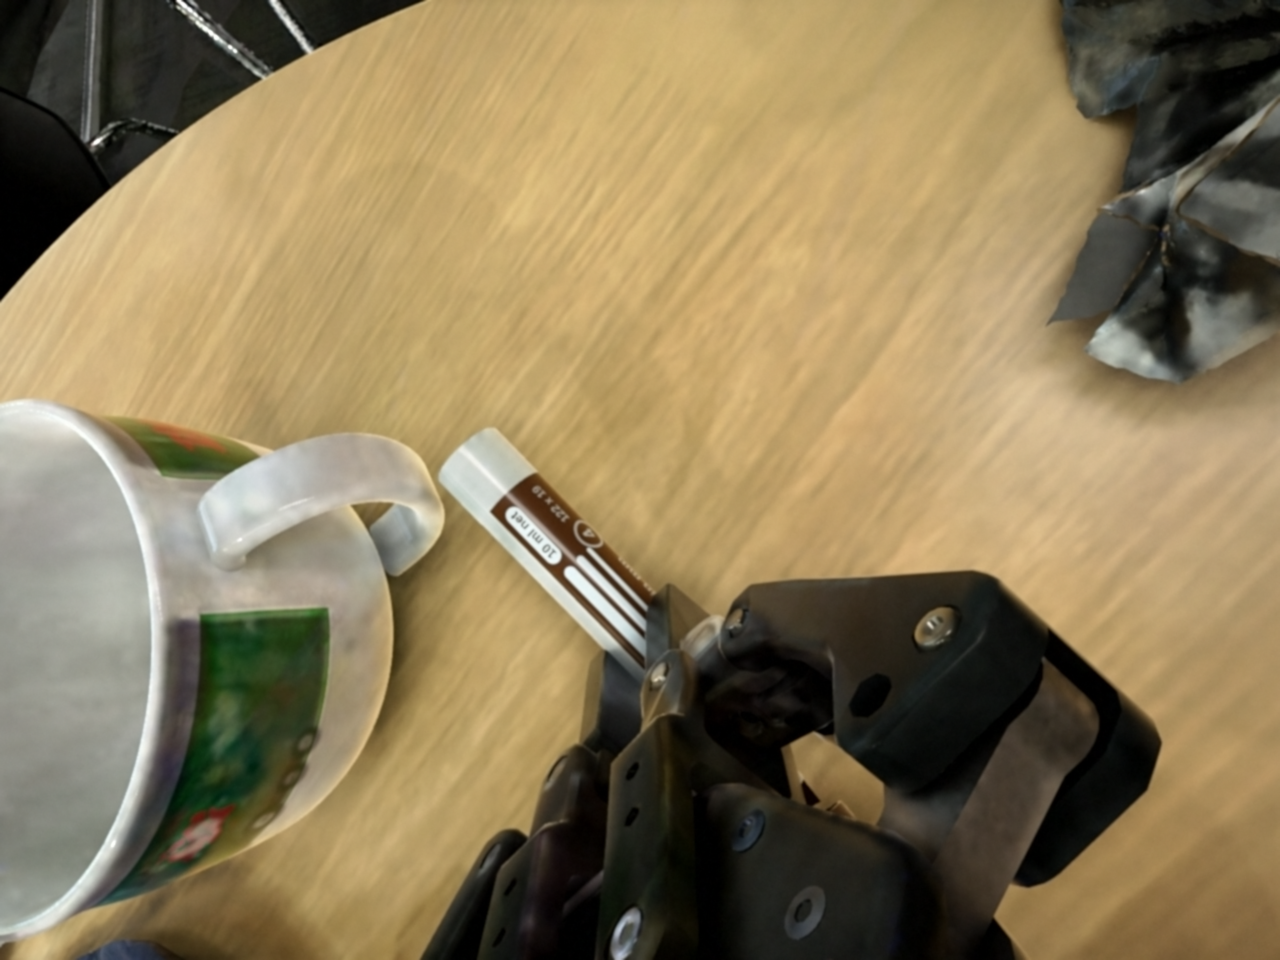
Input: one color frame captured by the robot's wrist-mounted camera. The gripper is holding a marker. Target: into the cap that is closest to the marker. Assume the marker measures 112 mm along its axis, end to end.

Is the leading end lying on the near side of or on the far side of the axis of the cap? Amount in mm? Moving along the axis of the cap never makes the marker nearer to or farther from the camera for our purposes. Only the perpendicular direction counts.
Unclear from this view: probably between 6.0 mm to the near side and 8.0 mm to the far side. I'd look again from closer, or from another side.
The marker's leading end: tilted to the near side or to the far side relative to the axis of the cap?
Far side
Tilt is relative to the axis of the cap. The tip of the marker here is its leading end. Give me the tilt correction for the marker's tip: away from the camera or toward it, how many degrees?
Toward the camera, 13°
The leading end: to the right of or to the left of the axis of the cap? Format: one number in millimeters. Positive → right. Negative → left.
+2.1
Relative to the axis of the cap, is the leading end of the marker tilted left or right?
Right
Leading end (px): (815, 808)
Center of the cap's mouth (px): (813, 821)
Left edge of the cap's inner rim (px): (787, 840)
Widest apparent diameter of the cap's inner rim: 64 px
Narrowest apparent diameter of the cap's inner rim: 4 px
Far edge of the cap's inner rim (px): (812, 819)
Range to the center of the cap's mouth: 19.9 cm
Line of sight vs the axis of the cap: 86 degrees
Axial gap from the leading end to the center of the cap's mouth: 1.8 mm
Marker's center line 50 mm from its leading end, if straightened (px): (684, 624)
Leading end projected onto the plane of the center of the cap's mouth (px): (820, 815)
